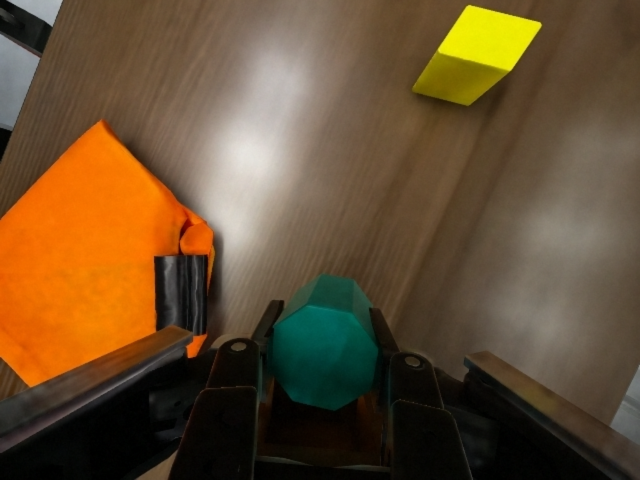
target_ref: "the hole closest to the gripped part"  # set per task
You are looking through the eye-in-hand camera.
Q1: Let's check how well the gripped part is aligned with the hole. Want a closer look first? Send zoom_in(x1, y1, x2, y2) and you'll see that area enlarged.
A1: zoom_in(210, 200, 490, 480)
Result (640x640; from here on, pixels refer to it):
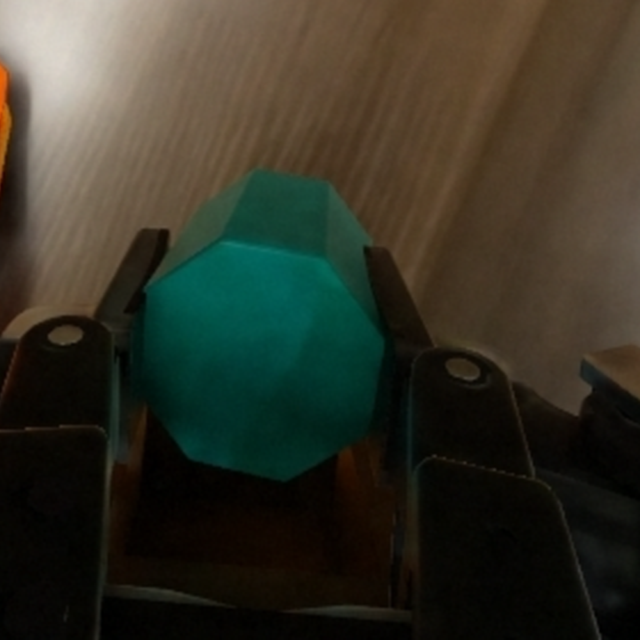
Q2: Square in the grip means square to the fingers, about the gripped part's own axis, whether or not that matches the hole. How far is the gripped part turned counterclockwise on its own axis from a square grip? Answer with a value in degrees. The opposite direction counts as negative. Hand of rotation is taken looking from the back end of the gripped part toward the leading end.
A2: -6
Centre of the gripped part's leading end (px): [253, 393]
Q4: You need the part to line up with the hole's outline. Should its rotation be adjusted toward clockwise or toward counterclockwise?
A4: It should be adjusted toward counterclockwise.
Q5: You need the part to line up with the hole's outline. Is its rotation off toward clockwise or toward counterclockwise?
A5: It's off toward clockwise.
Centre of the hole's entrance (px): [243, 468]
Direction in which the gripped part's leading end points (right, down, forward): [-0.14, 0.98, 0.16]
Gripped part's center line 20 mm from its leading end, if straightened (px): [263, 288]
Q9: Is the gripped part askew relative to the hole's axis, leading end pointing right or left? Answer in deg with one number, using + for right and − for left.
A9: -3
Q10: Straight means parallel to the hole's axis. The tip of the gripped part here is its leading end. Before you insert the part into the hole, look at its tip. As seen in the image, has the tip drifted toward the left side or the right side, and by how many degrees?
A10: The left side, 3 degrees
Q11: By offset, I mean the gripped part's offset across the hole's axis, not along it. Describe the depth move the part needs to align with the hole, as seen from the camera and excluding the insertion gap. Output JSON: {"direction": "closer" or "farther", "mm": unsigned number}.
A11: {"direction": "closer", "mm": 5}
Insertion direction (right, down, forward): [-0.09, 1.00, 0.04]
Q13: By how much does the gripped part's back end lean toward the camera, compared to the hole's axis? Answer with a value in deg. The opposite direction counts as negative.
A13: 7
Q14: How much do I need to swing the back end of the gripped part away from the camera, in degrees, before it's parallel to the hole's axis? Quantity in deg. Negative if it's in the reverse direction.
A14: 7
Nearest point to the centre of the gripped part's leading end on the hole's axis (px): [248, 407]
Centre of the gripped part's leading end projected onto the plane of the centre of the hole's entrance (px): [248, 452]
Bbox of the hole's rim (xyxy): [96, 393, 384, 579]
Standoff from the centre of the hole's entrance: 11 mm
